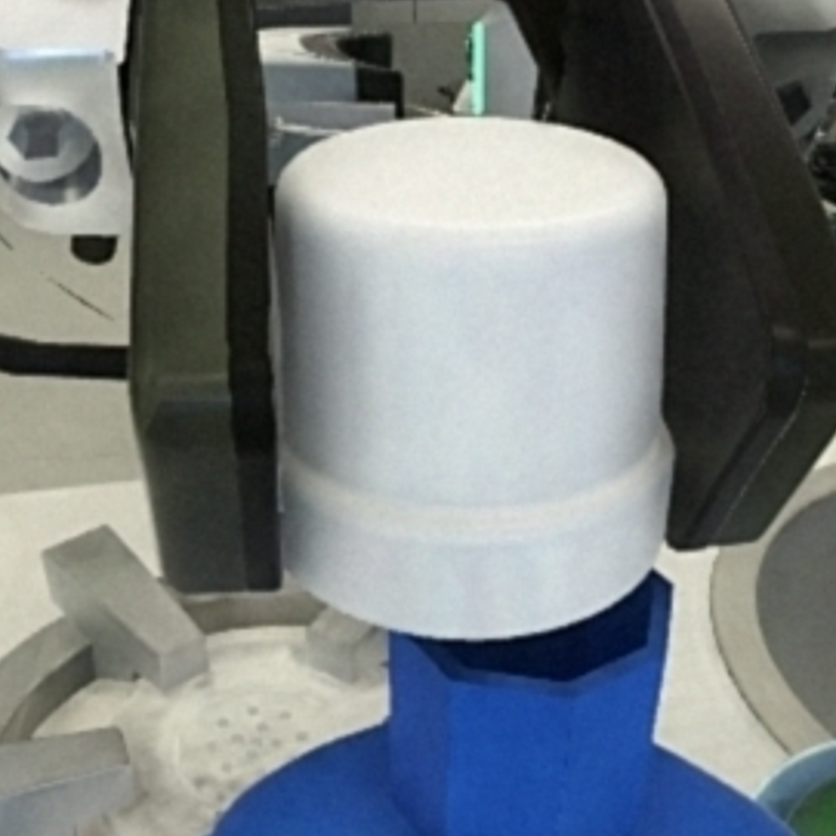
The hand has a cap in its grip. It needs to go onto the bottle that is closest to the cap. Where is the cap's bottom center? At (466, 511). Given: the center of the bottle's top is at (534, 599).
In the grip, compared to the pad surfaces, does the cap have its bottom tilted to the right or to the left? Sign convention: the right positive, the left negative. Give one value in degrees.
1
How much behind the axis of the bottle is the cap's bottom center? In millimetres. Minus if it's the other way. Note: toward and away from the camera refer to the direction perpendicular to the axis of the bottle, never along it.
-2
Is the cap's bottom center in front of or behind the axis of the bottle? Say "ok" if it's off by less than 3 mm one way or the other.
ok
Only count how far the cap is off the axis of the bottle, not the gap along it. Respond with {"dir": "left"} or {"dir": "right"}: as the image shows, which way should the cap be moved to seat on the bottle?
{"dir": "right"}
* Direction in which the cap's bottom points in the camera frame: [0.03, 0.83, 0.55]
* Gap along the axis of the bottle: 8 mm
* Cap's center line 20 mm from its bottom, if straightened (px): (471, 212)
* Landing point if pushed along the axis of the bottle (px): (463, 609)
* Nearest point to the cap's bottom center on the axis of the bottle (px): (541, 502)
